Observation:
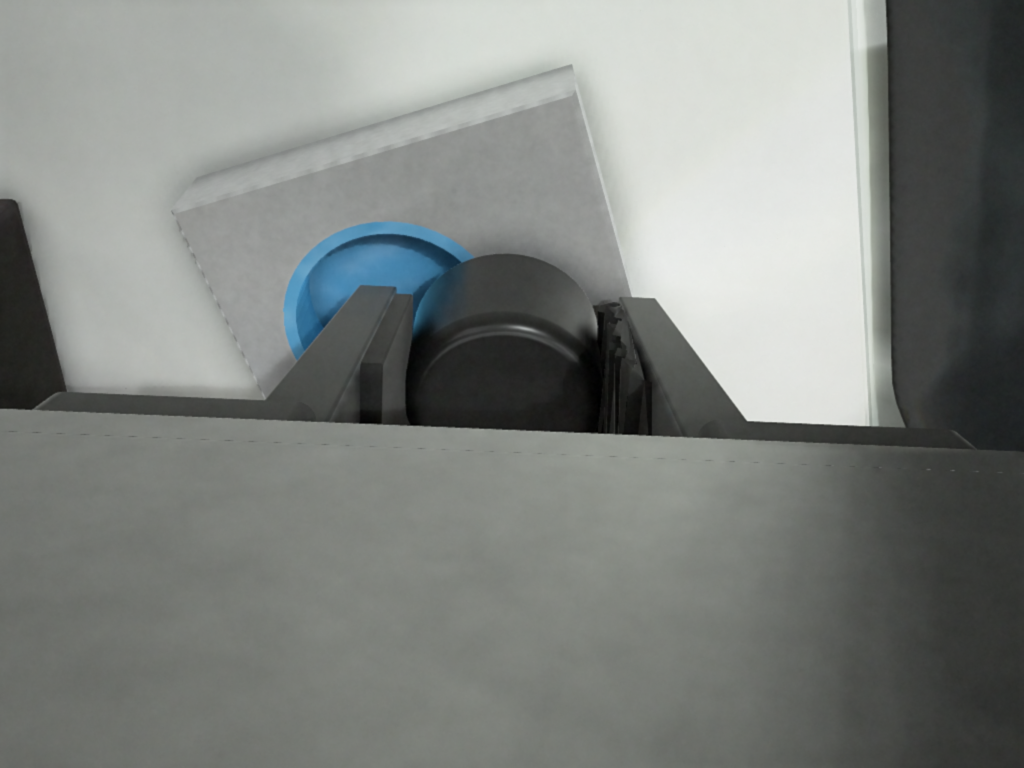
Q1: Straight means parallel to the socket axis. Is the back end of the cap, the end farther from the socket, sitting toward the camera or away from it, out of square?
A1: Away from it
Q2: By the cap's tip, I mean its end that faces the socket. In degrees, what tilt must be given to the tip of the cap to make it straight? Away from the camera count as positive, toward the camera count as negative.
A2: +3°
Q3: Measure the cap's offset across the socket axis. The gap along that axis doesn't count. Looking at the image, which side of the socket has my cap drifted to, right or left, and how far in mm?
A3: Right, 20.9 mm
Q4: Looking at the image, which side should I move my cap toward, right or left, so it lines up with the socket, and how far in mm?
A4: Left, 20.9 mm
